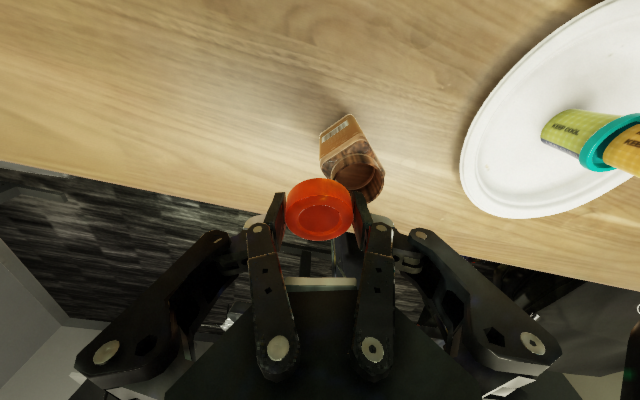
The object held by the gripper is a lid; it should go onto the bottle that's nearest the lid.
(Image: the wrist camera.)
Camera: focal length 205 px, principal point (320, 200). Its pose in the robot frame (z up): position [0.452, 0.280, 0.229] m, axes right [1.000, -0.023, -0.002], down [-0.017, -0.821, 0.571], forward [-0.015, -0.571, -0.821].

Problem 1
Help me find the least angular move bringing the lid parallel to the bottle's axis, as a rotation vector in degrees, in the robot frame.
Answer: [-8, -2, 0]
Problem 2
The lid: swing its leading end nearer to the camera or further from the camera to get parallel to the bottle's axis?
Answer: Further
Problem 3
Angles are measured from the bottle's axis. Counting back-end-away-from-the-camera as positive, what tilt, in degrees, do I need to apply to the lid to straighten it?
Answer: -8 degrees
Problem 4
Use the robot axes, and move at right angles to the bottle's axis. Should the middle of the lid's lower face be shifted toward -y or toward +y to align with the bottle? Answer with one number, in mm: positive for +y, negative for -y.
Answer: 7.7
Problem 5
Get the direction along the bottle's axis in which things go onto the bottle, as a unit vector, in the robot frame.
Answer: [0.00, 0.00, -1.00]
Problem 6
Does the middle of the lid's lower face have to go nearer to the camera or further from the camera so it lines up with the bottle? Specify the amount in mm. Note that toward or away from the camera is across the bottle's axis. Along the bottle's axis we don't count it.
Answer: Nearer, 3.8 mm
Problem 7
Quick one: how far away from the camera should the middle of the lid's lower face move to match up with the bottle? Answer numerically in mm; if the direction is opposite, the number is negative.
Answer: -3.8
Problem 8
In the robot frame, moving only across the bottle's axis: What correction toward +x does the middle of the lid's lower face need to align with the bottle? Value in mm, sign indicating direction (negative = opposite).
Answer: 27.8
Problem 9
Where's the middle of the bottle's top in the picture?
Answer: (357, 185)
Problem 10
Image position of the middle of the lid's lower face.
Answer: (318, 203)
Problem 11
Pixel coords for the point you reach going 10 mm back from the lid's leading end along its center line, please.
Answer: (319, 214)
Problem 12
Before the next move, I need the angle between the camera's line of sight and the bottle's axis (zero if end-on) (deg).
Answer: 32°
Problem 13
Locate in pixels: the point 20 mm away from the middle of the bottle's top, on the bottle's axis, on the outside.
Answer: (362, 201)
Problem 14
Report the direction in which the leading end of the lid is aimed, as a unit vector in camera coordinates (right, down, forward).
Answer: [-0.03, -0.68, 0.73]
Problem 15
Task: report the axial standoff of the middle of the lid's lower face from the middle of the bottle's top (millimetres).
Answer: 10.4 mm
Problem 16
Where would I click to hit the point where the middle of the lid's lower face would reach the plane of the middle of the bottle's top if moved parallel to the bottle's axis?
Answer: (318, 195)
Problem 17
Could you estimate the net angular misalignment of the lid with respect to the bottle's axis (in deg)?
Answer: 8°
